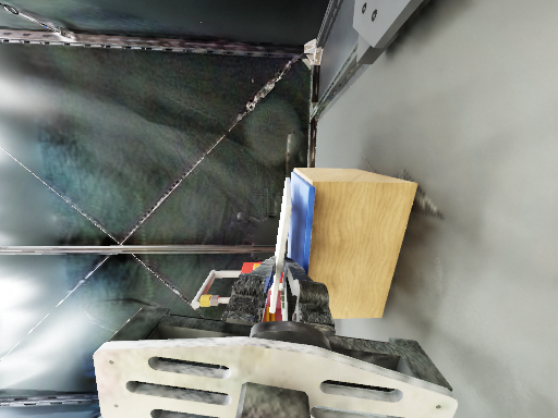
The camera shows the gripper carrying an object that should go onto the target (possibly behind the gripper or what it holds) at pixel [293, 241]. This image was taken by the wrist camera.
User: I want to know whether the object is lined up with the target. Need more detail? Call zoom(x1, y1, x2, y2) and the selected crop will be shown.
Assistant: zoom(170, 90, 470, 390)
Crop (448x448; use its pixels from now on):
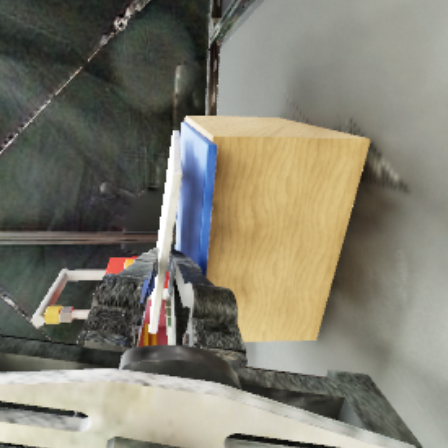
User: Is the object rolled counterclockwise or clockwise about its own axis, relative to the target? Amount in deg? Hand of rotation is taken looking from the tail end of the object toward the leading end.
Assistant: clockwise, 7 degrees
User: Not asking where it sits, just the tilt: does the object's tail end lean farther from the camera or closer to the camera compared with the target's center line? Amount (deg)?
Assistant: farther, 1 degree
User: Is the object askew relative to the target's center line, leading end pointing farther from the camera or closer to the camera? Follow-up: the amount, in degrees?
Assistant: closer, 1 degree
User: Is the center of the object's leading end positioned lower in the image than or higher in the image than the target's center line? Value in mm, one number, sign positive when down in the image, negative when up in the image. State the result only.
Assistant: -1
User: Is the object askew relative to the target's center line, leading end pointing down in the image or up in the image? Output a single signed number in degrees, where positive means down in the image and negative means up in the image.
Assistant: 7
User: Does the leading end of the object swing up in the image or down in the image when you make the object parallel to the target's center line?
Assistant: up
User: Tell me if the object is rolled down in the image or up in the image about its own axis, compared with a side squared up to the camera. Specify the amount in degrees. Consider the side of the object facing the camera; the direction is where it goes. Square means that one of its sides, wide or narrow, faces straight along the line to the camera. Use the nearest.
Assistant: down, 33 degrees
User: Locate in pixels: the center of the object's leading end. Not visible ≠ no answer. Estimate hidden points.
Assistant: (169, 224)
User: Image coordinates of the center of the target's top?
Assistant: (185, 225)
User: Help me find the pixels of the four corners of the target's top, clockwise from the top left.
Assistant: (181, 121), (207, 143), (190, 370), (174, 263)
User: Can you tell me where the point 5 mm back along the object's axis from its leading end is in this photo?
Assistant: (163, 223)
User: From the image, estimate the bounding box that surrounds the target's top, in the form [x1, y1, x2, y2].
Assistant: [174, 121, 207, 370]
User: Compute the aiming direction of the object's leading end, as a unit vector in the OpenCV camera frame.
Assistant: [0.99, 0.13, 0.01]
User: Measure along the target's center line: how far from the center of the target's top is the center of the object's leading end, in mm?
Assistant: 15 mm
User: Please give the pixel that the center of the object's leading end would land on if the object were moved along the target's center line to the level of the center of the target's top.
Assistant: (186, 224)
